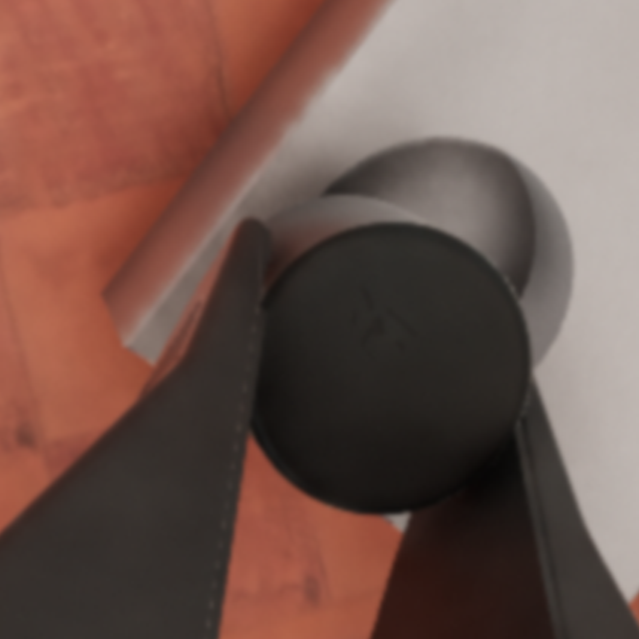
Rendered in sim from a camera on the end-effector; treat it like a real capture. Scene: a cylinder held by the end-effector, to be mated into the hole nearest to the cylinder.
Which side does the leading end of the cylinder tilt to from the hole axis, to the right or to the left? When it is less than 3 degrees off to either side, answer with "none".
none

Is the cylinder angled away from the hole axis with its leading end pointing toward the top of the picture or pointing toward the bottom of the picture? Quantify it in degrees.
8 degrees down

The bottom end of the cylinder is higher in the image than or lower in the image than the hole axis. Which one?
Lower

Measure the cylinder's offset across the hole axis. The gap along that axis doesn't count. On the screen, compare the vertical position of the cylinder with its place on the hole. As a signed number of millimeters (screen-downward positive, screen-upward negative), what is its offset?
+2 mm

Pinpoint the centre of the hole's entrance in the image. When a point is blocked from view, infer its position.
(431, 285)

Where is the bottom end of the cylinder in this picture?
(339, 327)

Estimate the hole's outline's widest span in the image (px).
302

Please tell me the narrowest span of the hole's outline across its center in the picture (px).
274

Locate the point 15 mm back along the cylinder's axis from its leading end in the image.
(371, 355)

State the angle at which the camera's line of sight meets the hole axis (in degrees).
24

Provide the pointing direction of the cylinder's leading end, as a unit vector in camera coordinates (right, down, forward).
[-0.25, -0.23, 0.94]

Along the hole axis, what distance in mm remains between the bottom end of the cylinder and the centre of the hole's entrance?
4 mm

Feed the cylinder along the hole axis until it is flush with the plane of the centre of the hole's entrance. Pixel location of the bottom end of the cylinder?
(329, 314)

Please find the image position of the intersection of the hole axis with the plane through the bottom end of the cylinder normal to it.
(443, 297)
